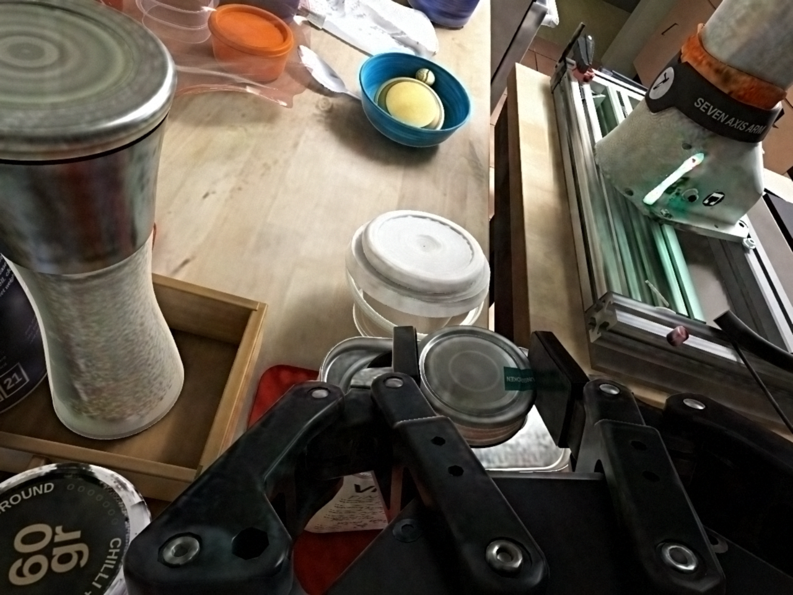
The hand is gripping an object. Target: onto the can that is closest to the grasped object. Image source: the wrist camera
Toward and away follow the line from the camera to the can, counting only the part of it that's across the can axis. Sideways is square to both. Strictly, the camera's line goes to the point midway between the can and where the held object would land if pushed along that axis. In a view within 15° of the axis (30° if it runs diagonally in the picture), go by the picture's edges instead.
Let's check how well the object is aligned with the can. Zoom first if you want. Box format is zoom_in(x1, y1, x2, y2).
zoom_in(270, 290, 560, 580)
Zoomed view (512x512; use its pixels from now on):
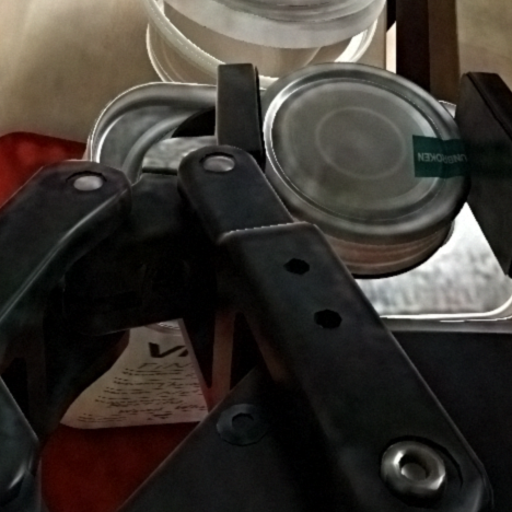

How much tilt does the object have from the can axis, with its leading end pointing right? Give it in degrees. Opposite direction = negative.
16

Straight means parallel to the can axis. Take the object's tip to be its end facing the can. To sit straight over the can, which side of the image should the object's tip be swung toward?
Left
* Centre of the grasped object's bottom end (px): (347, 182)
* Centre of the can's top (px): (244, 180)
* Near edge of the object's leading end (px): (286, 253)
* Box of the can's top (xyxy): [162, 104, 323, 263]
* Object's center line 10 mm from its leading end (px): (357, 150)
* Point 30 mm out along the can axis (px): (295, 116)
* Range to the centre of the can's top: 19.3 cm
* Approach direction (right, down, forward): [-0.32, 0.57, 0.76]
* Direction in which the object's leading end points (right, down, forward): [-0.10, 0.73, 0.67]
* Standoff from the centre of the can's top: 23 mm
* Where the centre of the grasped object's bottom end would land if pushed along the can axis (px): (302, 225)
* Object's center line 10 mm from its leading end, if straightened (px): (369, 160)
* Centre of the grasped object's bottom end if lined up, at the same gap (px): (283, 132)
